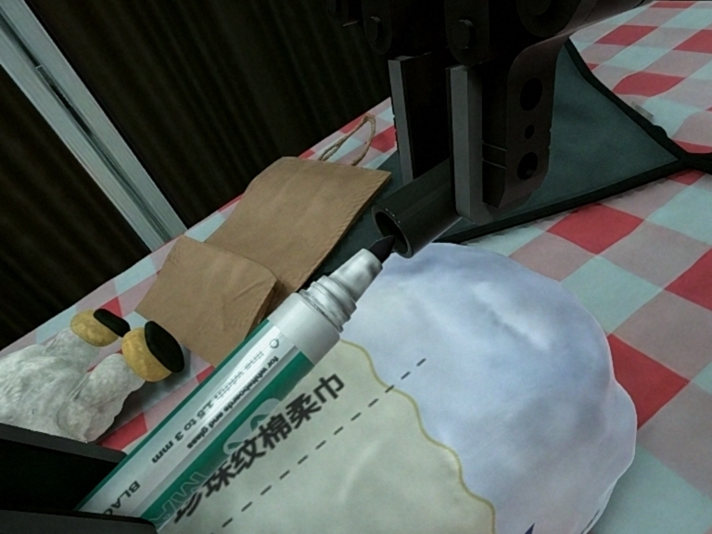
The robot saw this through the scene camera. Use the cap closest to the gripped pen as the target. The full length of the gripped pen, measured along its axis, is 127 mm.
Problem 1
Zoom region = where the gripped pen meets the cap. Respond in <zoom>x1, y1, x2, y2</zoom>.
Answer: <zoom>260, 150, 450, 340</zoom>
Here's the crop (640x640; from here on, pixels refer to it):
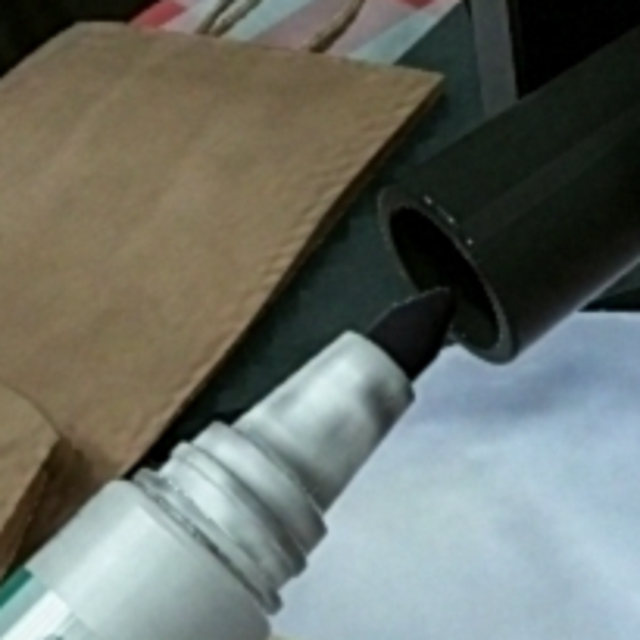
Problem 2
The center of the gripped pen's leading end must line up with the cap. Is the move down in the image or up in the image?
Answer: Up
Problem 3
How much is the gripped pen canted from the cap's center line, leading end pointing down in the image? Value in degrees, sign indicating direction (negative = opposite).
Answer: -9
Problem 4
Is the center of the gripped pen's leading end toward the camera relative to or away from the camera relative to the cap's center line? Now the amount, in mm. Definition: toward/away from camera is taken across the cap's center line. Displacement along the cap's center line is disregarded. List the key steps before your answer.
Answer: Leading end at (450, 295), cap at (443, 278)
Gap along the axis ≈ 1.5 mm
Pushed straight in, it lands at (465, 284)
Its miss has a component of 14.6 px toward the camera
Scale that way ≈ 4.5 px/mm
Offset = 14.6 / 4.5 = 3.2 mm
Answer: 3.2 mm toward
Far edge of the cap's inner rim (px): (422, 294)
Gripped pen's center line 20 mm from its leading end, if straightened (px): (232, 453)
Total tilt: 9°
